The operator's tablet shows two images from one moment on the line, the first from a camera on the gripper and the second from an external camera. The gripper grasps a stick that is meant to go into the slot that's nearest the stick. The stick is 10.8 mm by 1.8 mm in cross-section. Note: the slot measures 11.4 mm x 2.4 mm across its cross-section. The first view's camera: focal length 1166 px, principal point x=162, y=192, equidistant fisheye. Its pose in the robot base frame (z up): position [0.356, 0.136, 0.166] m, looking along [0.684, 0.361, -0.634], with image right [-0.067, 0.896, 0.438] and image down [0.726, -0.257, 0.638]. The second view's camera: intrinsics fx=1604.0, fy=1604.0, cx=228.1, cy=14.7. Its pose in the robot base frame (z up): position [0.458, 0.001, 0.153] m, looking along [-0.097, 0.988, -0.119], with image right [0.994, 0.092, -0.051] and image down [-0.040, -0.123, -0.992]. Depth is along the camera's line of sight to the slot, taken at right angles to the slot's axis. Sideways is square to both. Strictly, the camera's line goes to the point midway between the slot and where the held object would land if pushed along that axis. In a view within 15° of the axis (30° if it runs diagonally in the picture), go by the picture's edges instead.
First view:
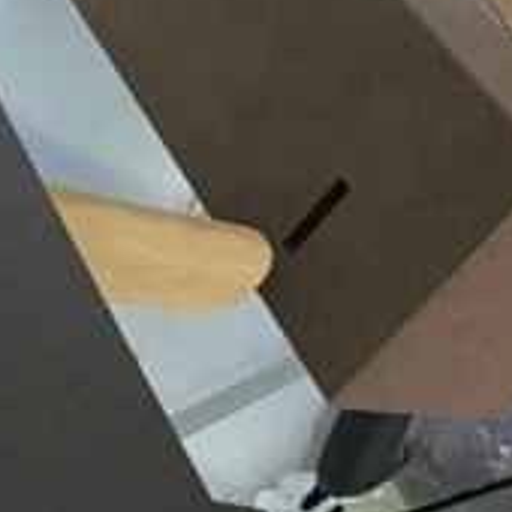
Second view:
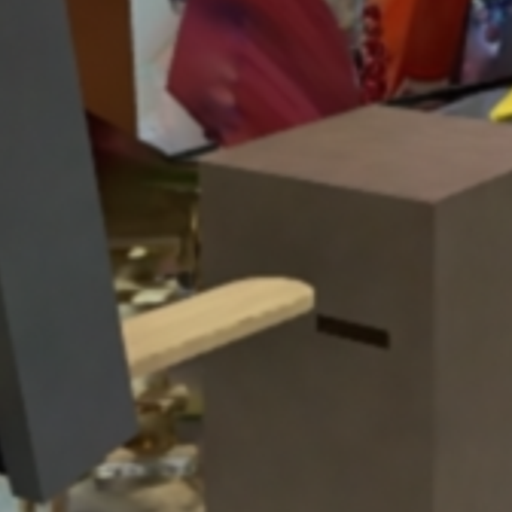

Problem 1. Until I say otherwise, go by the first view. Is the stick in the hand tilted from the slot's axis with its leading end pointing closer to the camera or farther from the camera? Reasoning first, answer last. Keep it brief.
Leading end at x=257, y=277
20 mm back along its center line: x=122, y=254
If it were straight, that would be at x=119, y=248
The difference has a component of 4.0 px closer to the camera
At about 7.05 px/mm, that's 4.0 / 7.05 = 0.6 mm
Its rear end leans asin(0.6 / 20) = 2° that way, so its leading end points farther from the camera
=> Farther

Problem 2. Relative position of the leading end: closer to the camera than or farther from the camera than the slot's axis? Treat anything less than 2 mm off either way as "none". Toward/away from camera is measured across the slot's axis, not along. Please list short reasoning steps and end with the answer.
The first view: leading end at x=257, y=277, slot at x=315, y=216
The second view: leading end at x=295, y=286, slot at x=352, y=331
Let g be the gap along the axis, d the offset away from the first view's camera, and s the offset downward in the first view
s ≈ 8.3 mm
In the first view it looks 4.1 mm out along the axis: 0.64 g + 0.77 d - 0.04 s = 4.1
In the second view it looks -7.6 mm across the axis (down is positive): 1.0 d - 0.04 s = -7.6
Solving: g = 15.7 mm, d = -7.3 mm
=> Closer

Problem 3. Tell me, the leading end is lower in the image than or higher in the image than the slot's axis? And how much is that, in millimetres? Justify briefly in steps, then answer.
Leading end at x=257, y=277, slot at x=315, y=216
Gap along the axis ≈ 15.8 mm
Pushed straight in, it lands at x=345, y=296
Its miss has a component of 69.8 px down in the image
Scale that way ≈ 8.44 px/mm
Offset = 69.8 / 8.44 = 8.3 mm
=> Lower, 8.3 mm
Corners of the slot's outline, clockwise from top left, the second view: x=316, y=313, x=389, y=331, x=389, y=349, x=316, y=331
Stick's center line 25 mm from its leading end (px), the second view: x=157, y=337
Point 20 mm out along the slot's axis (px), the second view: x=256, y=377
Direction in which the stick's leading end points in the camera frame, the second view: [0.63, -0.09, 0.77]
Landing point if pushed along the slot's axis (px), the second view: x=369, y=255
